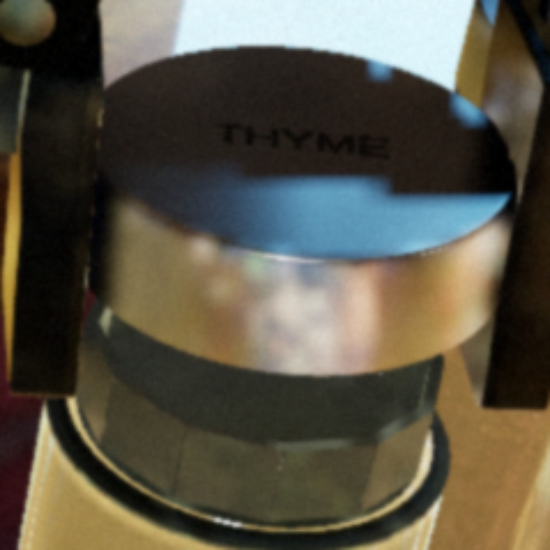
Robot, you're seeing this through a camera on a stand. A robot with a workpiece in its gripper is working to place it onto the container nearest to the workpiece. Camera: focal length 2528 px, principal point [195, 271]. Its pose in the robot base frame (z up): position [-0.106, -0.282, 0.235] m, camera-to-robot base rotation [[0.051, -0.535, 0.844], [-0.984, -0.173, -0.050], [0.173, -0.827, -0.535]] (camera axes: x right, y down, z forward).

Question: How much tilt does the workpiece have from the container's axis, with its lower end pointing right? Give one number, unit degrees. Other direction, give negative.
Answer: 5
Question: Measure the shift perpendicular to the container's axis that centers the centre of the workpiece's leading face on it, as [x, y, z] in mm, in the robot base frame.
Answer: [1.6, -0.1, 0.0]
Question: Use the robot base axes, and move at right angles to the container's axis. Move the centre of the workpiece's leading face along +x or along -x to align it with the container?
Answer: +x
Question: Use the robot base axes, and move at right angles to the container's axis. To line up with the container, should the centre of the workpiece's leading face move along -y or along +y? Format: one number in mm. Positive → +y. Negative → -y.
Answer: -0.1
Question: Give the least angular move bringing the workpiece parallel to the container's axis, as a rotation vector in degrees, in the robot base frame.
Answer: [5, -1, 0]
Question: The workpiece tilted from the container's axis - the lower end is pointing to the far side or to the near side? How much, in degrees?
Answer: 0 deg
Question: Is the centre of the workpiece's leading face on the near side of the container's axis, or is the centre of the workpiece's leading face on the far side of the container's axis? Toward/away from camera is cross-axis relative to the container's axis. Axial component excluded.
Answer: Near side
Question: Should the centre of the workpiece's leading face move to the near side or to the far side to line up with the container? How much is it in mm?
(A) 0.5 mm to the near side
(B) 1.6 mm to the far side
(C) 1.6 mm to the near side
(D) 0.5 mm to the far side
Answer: B
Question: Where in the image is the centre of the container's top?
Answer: [266, 339]
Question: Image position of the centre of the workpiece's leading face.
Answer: [287, 253]
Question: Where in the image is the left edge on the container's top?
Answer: [88, 298]
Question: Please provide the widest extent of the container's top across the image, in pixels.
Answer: 360 px
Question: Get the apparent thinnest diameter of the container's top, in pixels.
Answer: 199 px
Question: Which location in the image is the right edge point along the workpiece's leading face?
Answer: [503, 285]
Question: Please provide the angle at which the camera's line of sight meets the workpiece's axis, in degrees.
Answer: 59 deg
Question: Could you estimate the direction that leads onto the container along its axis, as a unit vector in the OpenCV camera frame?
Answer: [-0.17, 0.83, 0.53]
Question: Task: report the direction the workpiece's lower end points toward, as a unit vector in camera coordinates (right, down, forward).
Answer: [-0.08, 0.85, 0.53]
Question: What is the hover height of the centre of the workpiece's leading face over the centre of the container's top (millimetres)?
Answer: 11.6 mm
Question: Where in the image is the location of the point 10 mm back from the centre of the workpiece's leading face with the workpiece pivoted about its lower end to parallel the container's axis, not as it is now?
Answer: [307, 168]
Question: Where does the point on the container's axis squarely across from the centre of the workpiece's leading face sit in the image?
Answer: [288, 245]
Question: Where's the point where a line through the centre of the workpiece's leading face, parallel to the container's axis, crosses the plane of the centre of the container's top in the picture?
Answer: [265, 348]
